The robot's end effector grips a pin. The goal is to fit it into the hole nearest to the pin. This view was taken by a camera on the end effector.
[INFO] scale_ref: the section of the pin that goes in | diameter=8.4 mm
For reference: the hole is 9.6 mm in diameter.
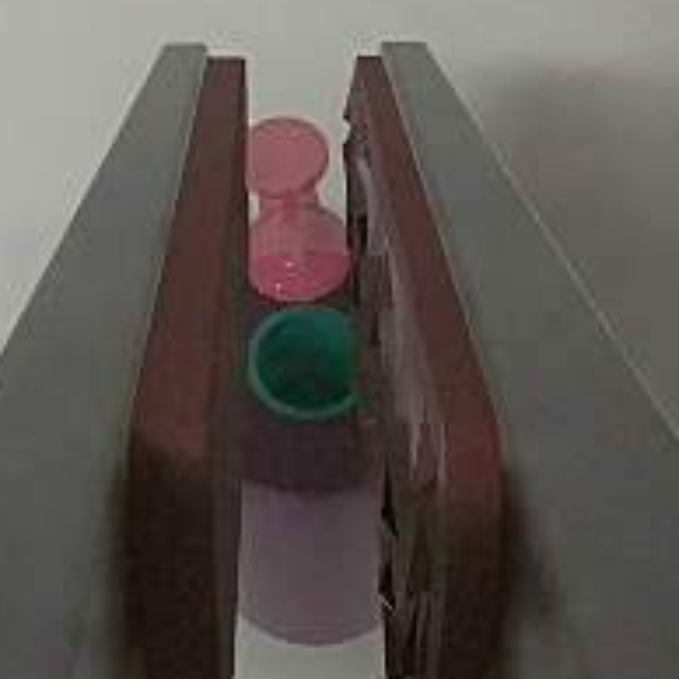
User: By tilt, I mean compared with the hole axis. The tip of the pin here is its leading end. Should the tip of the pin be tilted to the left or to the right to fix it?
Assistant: The tip should be tilted to the left.

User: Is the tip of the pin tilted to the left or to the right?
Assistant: The tip is tilted to the right.

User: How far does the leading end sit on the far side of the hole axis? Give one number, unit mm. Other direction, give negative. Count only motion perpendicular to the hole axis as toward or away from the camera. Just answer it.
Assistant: +2.5

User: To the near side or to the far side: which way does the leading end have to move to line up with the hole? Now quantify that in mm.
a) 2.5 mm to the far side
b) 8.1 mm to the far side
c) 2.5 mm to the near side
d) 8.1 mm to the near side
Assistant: c
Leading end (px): [309, 326]
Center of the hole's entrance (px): [309, 358]
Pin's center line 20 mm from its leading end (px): [285, 181]
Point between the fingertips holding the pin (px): [294, 176]
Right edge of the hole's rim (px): [363, 358]
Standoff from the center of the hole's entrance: 1.2 mm
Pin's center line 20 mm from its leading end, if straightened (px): [306, 176]
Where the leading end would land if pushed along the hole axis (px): [309, 334]
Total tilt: 5 deg
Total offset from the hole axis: 2.5 mm
